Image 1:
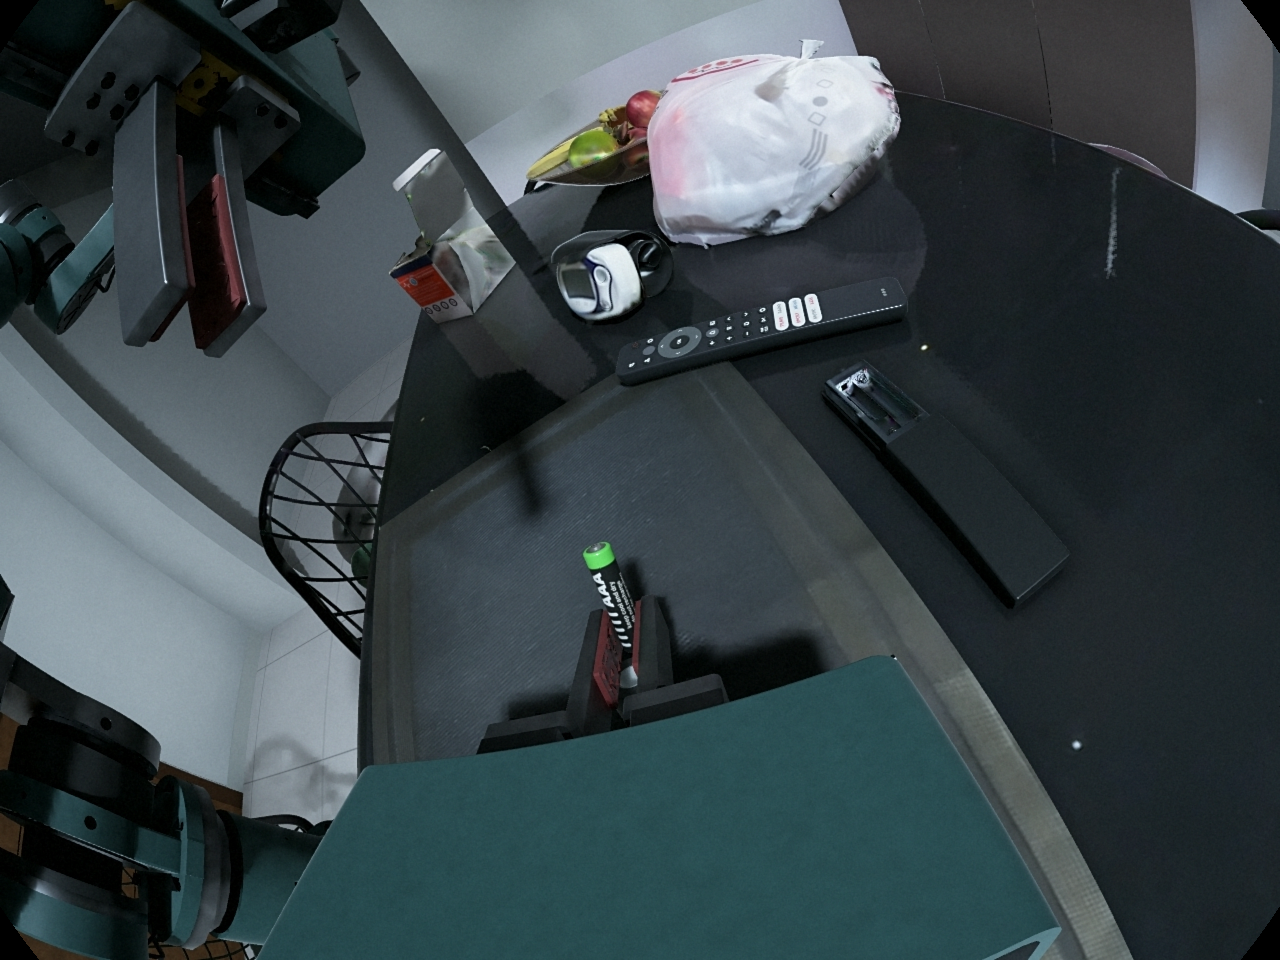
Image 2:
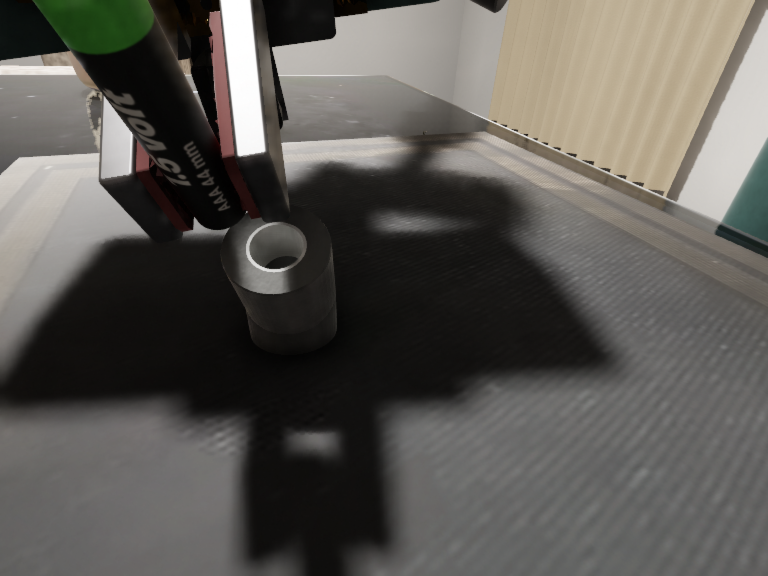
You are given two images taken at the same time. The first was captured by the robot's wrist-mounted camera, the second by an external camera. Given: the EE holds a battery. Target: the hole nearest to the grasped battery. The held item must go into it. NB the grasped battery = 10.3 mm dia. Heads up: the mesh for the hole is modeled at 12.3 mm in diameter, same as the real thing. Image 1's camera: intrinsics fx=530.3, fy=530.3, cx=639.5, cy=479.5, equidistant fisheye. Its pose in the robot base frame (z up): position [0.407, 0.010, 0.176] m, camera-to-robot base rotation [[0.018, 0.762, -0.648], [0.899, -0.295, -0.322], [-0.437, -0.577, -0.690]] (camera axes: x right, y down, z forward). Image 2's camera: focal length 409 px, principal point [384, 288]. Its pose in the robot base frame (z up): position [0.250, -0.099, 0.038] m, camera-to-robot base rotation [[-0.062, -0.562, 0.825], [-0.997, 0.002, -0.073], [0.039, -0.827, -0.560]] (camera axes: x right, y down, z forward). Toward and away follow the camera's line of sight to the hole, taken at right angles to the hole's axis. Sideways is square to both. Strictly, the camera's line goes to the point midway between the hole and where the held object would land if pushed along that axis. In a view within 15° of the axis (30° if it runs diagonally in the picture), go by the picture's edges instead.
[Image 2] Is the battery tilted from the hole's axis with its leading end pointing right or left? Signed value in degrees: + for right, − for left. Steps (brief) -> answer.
Leading end at [222, 209]
30 mm back along its center line: [142, 79]
If it were straight, that would be at [158, 66]
The difference has a component of 18.9 px left
At about 8.08 px/mm, that's 18.9 / 8.08 = 2.3 mm
Its back end leans asin(2.3 / 30) = 4° that way, so its leading end points right
So: 4
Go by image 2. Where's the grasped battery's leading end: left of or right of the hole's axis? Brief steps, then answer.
Leading end at [222, 209], hole at [276, 246]
Gap along the axis ≈ 14.3 mm
Pushed straight in, it lands at [239, 249]
Its miss has a component of 35.3 px left
Scale that way ≈ 4.48 px/mm
Offset = 35.3 / 4.48 = 7.9 mm
So: Left
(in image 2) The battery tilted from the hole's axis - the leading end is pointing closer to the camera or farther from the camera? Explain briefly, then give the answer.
Leading end at [222, 209]
30 mm back along its center line: [142, 79]
If it were straight, that would be at [158, 66]
The difference has a component of 8.9 px closer to the camera
At about 4.79 px/mm, that's 8.9 / 4.79 = 1.9 mm
Its back end leans asin(1.9 / 30) = 4° that way, so its leading end points farther from the camera
So: Farther
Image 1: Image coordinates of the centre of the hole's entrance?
[632, 676]
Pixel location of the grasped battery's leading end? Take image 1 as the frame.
[636, 645]
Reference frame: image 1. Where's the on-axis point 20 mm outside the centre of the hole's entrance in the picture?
[611, 640]
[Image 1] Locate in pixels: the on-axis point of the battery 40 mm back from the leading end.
[599, 556]
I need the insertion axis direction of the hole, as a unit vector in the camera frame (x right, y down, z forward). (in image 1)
[0.39, 0.87, 0.30]
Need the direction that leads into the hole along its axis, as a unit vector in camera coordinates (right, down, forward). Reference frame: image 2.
[-0.06, 0.47, 0.88]
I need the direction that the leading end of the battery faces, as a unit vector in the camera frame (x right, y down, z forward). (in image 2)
[-0.02, 0.39, 0.92]
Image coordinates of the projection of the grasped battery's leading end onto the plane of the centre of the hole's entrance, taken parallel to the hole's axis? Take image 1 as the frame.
[651, 671]
